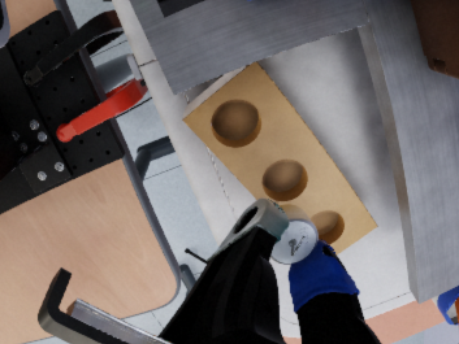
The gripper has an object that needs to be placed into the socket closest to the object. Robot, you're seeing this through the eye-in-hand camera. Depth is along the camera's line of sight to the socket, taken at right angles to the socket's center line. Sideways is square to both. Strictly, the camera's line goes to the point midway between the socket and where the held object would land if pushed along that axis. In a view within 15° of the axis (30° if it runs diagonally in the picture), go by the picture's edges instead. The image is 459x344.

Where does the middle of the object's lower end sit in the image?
(283, 226)
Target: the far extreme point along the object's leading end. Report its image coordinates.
(291, 245)
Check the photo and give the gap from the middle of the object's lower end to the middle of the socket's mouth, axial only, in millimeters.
33 mm
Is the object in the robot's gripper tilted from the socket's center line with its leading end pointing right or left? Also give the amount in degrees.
left, 5.7°
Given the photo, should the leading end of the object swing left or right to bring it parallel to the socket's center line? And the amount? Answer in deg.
right, 5.7°
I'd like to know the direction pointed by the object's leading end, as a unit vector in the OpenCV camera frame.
[-0.19, -0.46, 0.87]
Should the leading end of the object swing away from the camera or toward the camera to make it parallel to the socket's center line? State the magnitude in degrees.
toward, 0.2°
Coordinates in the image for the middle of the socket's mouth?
(285, 180)
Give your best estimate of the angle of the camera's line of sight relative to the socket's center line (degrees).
27.5°
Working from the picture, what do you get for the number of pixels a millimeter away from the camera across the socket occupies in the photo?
1.6
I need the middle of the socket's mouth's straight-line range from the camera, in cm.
20.0 cm
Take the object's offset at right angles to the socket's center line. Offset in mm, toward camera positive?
-5 mm
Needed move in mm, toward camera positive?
5 mm
